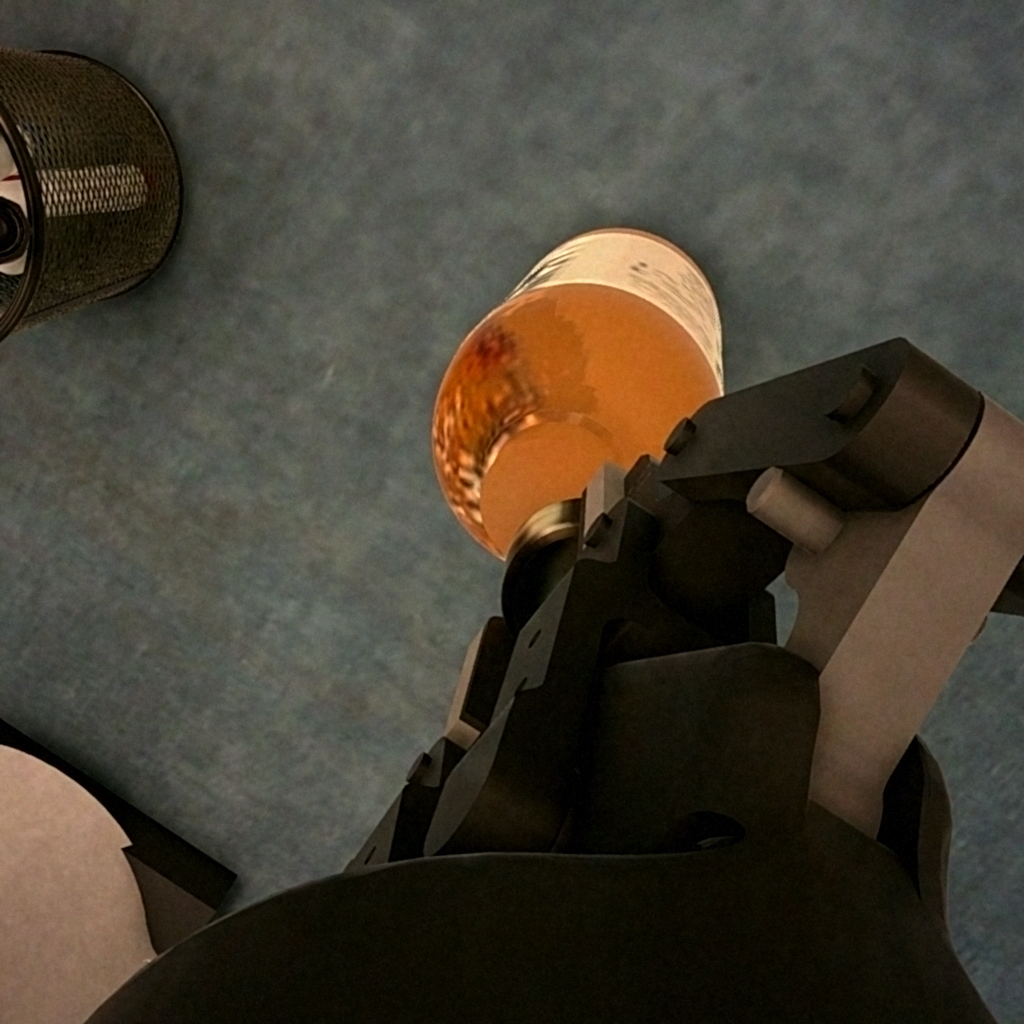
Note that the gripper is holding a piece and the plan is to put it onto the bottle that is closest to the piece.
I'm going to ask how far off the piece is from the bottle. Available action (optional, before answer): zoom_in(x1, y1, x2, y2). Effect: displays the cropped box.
zoom_in(310, 310, 760, 760)
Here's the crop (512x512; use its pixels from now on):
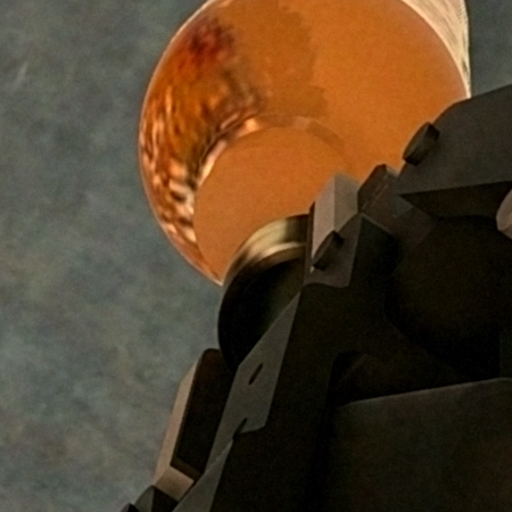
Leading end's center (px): [314, 299]
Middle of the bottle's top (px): [270, 225]
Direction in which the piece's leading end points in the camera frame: [0.04, -0.34, 0.94]
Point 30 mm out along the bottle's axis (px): [242, 298]
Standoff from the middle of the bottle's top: 2 mm
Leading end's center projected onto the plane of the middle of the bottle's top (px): [315, 293]
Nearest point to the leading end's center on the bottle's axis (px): [268, 230]
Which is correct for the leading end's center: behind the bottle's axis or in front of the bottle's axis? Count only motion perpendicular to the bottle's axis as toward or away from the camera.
Behind
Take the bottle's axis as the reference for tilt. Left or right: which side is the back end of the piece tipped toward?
Right
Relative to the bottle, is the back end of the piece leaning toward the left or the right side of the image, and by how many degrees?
Toward the right side, 7 degrees
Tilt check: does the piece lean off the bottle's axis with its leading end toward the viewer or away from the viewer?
Away
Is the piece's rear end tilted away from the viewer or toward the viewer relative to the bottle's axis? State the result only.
Toward
